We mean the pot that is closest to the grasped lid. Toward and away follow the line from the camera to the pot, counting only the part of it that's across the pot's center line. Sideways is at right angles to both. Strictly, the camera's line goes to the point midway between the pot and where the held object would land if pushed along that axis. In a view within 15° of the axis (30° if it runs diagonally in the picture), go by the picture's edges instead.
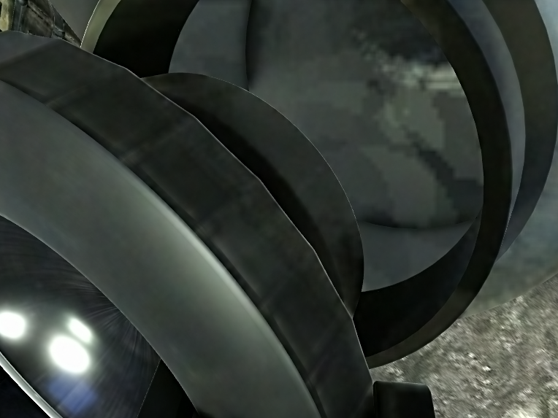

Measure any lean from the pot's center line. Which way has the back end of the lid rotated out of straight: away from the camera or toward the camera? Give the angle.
Away from the camera, 9°
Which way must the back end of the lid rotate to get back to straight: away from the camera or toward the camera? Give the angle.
Toward the camera, 9°
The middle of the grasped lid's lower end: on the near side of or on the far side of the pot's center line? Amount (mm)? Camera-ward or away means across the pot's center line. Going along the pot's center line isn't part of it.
far side, 4.0 mm
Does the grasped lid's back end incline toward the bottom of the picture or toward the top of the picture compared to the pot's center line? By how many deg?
down, 1°
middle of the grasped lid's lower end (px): (220, 229)
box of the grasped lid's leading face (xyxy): [106, 70, 366, 345]
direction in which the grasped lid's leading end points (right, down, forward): [0.56, -0.58, 0.59]
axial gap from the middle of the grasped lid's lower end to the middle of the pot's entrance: 9.0 mm
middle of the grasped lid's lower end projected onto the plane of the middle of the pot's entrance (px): (240, 212)
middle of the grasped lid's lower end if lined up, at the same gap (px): (226, 214)
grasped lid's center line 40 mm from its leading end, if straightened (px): (87, 344)
